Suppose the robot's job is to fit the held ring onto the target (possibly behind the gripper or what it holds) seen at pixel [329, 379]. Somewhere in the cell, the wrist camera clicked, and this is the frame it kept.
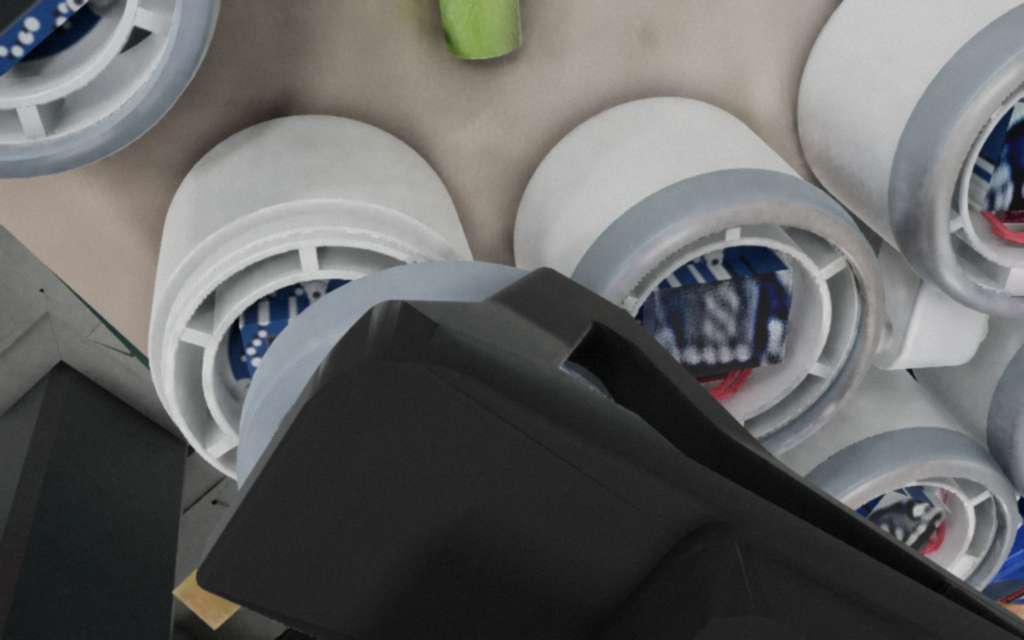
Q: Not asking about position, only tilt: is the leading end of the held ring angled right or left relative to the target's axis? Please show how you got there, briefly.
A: Leading end at (457, 447)
10 mm back along its center line: (455, 493)
If it were straight, that would be at (469, 493)
The difference has a component of 13.8 px left
At about 7.5 px/mm, that's 13.8 / 7.5 = 1.8 mm
Its tail end leans asin(1.8 / 10) = 10° that way, so its leading end points right
=> right

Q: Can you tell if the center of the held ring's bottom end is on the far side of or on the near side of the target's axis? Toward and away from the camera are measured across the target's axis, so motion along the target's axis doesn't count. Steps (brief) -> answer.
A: Leading end at (457, 447), target at (329, 379)
Gap along the axis ≈ 28.7 mm
Pushed straight on, it lands at (428, 340)
Its miss has a component of 19.6 px to the near side
Scale that way ≈ 5.06 px/mm
Offset = 19.6 / 5.06 = 3.9 mm
=> near side

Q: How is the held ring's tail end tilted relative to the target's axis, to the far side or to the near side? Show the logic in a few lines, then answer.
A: If it were straight, the held ring would be seen about 39° from end-on
It's seen about 37° from end-on
Its tail end leans 39 - 37 = 2° to the near side, so its leading end points to the far side
=> near side

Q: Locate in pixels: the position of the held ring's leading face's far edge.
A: (478, 600)

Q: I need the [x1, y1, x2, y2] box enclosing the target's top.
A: [165, 239, 482, 500]

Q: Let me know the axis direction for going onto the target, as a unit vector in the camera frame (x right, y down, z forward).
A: [-0.21, -0.51, 0.83]

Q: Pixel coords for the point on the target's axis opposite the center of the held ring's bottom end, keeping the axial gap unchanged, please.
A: (341, 492)
